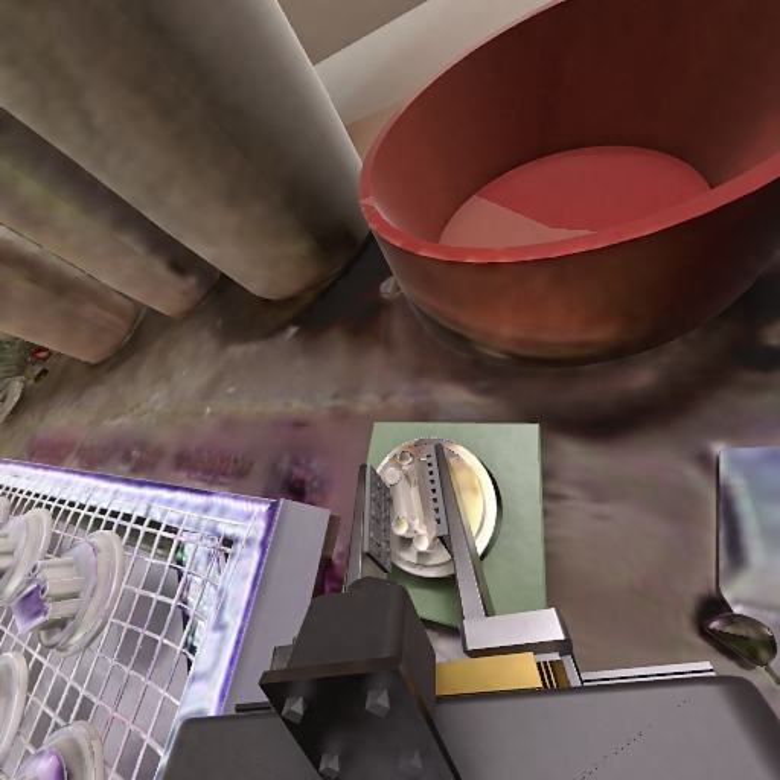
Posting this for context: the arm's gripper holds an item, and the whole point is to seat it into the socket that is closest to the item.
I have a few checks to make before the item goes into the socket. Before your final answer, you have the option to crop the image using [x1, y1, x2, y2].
[330, 340, 590, 600]
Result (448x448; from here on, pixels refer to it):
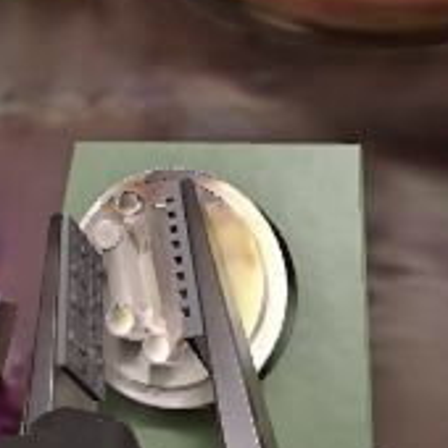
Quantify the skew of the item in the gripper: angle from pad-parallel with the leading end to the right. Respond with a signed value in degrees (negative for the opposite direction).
0
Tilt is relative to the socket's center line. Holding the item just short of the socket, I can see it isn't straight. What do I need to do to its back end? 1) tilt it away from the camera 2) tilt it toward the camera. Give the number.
1
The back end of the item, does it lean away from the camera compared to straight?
No
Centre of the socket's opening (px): x=183, y=283
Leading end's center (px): x=170, y=279
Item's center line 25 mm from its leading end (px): x=148, y=269
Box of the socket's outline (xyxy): [84, 179, 297, 408]
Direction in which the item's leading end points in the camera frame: [0.34, 0.41, 0.85]
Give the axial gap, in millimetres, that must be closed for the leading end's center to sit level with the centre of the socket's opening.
Unclear from this far: about 3 to 23 mm. A closer look would help.
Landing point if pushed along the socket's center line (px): x=184, y=286
